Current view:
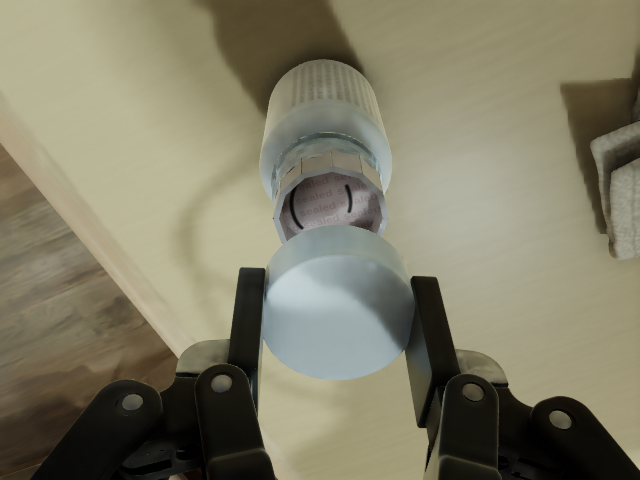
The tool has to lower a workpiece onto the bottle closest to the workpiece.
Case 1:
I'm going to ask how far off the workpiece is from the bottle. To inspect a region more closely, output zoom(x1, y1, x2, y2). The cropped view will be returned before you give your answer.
zoom(120, 80, 450, 410)
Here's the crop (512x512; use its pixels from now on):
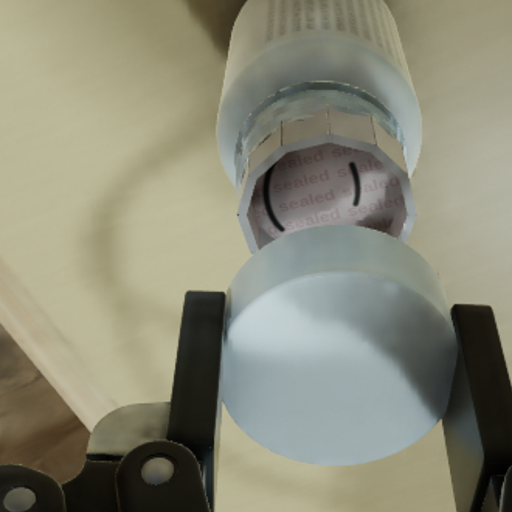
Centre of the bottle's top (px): x=327, y=215
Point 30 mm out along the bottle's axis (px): x=333, y=299
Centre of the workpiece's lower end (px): x=335, y=323
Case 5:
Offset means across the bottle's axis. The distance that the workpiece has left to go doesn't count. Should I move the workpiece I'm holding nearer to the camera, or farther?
I should move it nearer.
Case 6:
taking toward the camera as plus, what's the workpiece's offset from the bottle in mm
-8.9 mm
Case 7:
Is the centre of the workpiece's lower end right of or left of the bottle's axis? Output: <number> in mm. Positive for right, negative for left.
0.0
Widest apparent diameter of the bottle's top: 180 px
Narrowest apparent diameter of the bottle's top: 151 px
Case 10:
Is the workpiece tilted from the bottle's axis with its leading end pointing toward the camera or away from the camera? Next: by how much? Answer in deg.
Away, 3°
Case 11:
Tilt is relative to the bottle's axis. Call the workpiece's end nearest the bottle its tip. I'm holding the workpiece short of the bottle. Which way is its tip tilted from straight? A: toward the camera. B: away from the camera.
B
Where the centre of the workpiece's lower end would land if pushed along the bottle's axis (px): x=330, y=249
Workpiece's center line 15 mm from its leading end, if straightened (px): x=338, y=374
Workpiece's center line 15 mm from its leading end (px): x=338, y=370
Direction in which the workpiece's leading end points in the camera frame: [-0.02, -0.50, 0.86]
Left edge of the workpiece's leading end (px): x=222, y=330
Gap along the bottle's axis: 26.0 mm
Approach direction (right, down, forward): [-0.02, -0.55, 0.83]
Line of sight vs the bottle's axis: 31°
